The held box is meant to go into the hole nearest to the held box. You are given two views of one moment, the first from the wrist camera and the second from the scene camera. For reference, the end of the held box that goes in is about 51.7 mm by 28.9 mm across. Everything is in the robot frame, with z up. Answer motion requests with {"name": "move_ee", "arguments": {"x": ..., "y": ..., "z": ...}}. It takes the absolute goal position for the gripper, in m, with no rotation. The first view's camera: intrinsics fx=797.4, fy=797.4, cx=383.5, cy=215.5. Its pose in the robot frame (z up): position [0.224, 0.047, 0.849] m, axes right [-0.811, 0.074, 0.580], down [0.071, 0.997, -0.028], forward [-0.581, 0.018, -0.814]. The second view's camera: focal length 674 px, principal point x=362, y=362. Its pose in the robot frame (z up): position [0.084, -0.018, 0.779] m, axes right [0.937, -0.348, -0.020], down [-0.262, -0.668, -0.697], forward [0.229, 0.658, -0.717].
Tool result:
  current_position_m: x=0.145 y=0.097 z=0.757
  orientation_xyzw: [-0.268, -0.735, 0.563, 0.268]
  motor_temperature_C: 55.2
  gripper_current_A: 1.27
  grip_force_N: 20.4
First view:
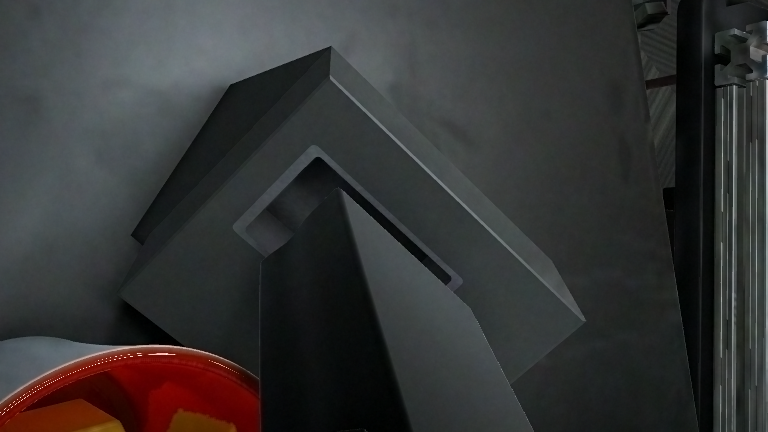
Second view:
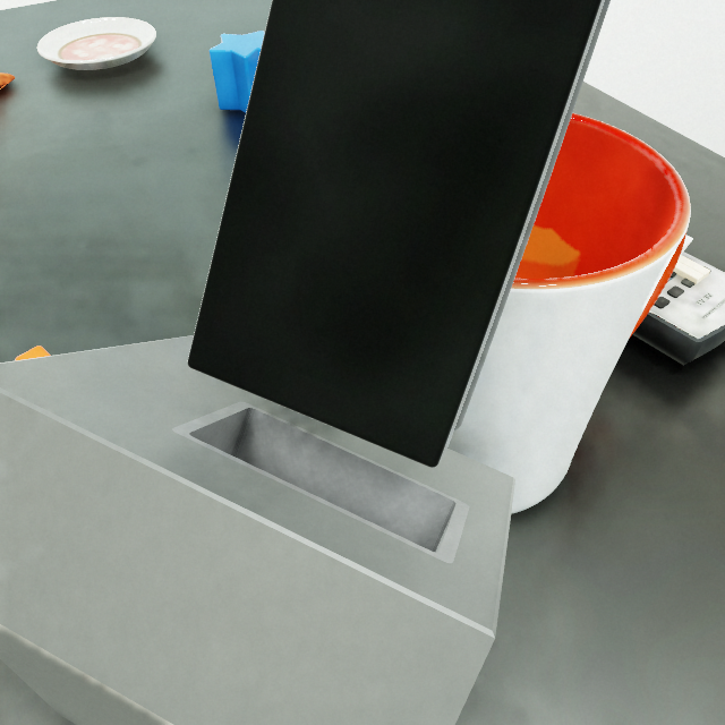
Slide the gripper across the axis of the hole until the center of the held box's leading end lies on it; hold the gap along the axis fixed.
{"name": "move_ee", "arguments": {"x": 0.149, "y": 0.094, "z": 0.755}}
